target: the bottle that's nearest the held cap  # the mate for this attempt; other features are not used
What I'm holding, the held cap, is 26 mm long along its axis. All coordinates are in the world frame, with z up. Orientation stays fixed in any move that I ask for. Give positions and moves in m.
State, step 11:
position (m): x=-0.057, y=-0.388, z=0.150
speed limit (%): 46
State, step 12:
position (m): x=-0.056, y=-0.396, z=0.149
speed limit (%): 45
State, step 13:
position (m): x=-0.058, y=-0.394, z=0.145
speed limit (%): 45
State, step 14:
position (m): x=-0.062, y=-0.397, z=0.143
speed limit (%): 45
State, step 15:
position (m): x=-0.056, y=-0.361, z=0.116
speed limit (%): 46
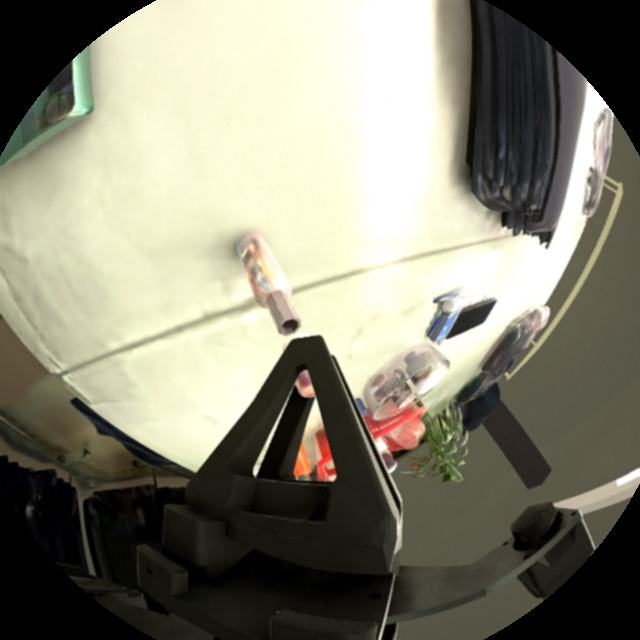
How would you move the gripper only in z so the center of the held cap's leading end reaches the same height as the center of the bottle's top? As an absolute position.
x=-0.056, y=-0.361, z=0.106

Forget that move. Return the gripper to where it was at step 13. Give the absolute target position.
x=-0.058, y=-0.394, z=0.145

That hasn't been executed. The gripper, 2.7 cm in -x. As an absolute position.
x=-0.083, y=-0.361, z=0.116
